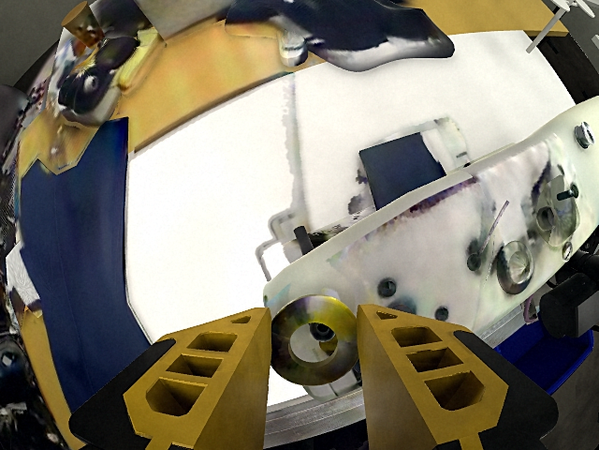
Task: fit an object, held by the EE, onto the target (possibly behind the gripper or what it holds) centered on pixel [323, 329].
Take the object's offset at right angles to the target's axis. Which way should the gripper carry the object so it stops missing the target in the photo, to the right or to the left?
It should carry it to the right.

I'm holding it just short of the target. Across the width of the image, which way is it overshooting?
To the left.

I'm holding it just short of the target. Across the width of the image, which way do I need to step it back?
To the right.

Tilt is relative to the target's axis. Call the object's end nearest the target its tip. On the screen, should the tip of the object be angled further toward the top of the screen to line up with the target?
No

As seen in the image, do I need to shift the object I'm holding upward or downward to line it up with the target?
upward

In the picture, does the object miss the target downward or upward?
It misses downward in the picture.

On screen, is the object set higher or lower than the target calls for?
lower
